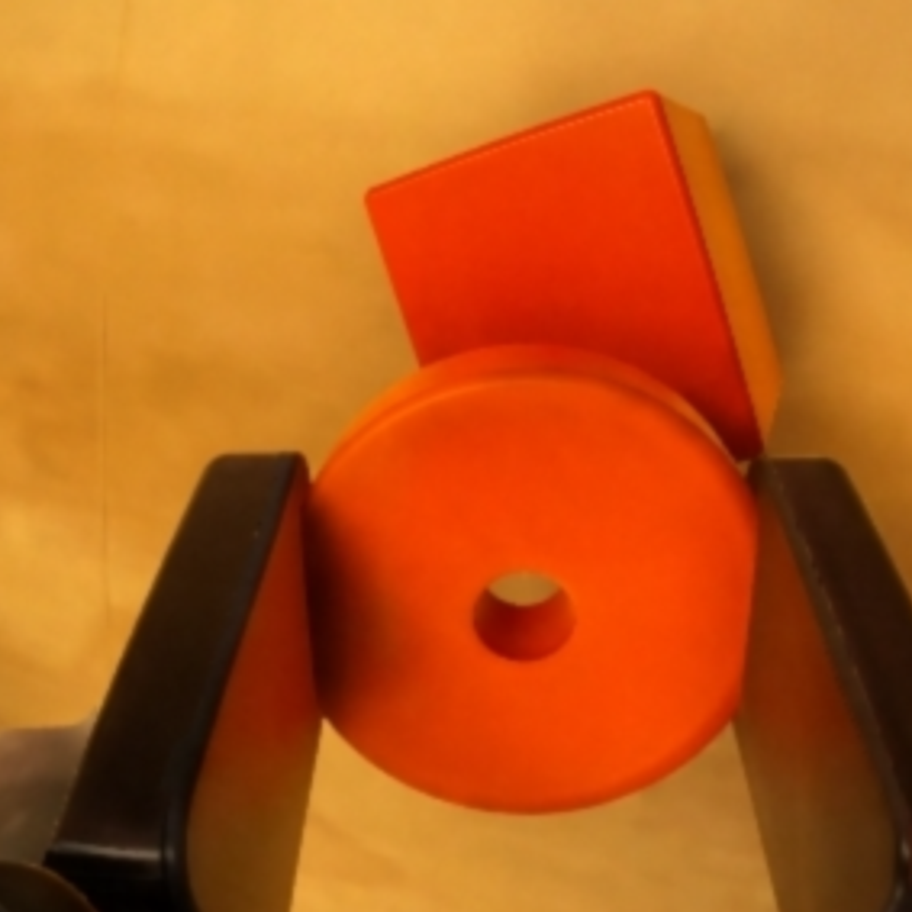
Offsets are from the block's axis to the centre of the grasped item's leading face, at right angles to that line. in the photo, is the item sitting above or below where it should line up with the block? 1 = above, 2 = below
2

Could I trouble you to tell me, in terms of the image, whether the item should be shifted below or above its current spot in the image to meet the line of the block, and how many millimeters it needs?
Above, 19 mm

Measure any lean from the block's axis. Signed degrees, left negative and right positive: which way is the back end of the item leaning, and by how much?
+16.9°

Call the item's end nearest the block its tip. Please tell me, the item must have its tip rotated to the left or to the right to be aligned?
To the right.

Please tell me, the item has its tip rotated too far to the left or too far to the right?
Too far to the left.
